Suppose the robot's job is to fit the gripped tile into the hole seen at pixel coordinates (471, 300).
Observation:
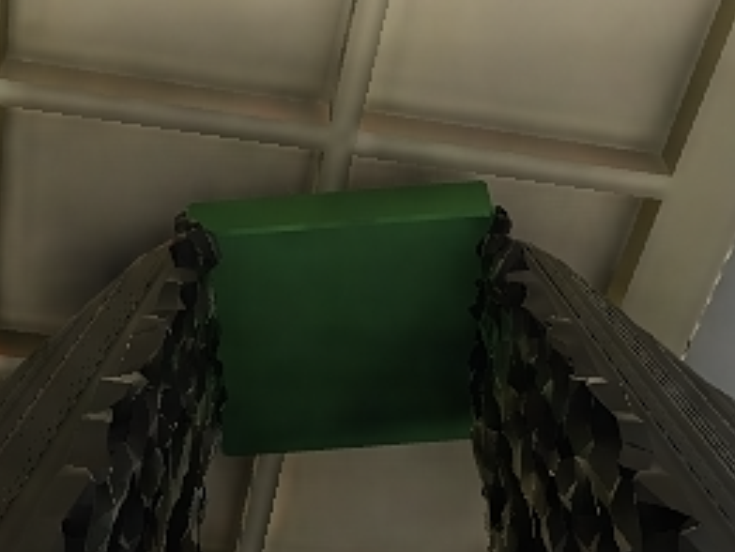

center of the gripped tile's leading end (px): (348, 307)
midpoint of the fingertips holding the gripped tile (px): (347, 287)
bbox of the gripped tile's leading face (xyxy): [184, 177, 494, 420]
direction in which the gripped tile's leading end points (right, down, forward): [-0.02, -0.47, 0.88]
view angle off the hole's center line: 41°

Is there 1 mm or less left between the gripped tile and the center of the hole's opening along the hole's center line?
yes
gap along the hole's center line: 0.5 mm
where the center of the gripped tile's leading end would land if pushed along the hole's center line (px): (348, 303)
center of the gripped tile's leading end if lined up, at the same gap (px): (472, 303)

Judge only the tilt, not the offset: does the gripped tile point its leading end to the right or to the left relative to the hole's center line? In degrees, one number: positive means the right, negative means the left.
0

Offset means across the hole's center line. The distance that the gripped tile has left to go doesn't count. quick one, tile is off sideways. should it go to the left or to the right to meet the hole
to the right

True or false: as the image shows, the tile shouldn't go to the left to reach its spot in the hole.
True

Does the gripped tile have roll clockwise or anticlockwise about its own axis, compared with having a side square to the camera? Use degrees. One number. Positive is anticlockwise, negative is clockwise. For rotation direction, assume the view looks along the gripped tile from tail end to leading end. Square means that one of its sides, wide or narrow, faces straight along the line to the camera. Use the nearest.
4

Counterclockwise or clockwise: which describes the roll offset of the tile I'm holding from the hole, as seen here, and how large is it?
Counterclockwise, 15°.

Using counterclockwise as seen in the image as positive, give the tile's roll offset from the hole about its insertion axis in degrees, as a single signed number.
15

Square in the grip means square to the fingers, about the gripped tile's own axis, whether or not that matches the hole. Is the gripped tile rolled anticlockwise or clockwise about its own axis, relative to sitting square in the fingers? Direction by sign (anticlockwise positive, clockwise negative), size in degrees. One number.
6
